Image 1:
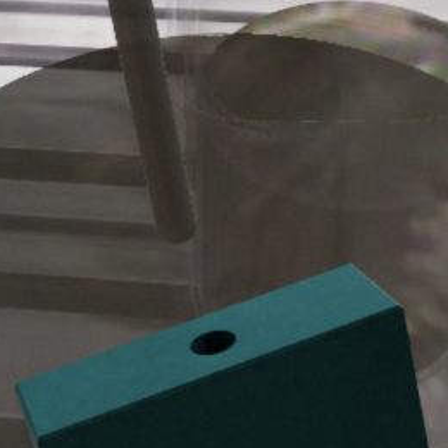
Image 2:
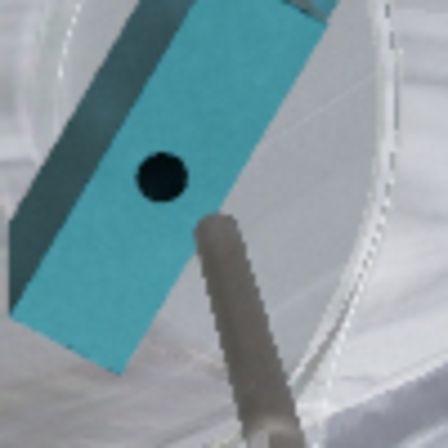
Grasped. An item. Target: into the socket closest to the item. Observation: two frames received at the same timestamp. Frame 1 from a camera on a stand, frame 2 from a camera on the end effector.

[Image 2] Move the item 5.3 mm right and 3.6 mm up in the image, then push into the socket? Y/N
No. That move goes the wrong way. Tilt the item's back end 3° up in the image, pivoting on its leading end. Shift the item 5.3 mm left and 3.6 mm up in the image. Then guide it straight in.
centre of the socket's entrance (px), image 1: x=212, y=342
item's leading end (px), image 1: x=179, y=242
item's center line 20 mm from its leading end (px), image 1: x=150, y=98
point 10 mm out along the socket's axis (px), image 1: x=196, y=275
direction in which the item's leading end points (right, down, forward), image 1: [0.19, 0.92, 0.35]
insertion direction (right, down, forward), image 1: [0.23, 0.89, 0.39]
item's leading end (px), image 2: x=215, y=229
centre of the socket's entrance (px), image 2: x=162, y=177
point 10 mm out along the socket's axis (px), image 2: x=167, y=195
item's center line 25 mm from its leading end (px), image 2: x=234, y=296
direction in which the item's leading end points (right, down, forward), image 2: [-0.16, -0.24, 0.96]
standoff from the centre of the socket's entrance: 12.2 mm
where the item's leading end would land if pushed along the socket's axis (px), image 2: x=207, y=205
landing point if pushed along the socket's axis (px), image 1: x=200, y=322
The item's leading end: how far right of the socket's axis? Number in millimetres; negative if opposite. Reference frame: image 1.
-1.0
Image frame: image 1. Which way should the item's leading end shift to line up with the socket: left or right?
right
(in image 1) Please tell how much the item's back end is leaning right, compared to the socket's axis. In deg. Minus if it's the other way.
2
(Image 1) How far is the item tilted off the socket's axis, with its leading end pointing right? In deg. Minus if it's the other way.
-2
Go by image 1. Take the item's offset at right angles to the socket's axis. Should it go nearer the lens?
Yes
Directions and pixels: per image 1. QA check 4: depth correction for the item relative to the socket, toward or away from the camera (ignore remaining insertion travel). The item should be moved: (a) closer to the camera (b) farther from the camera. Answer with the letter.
a
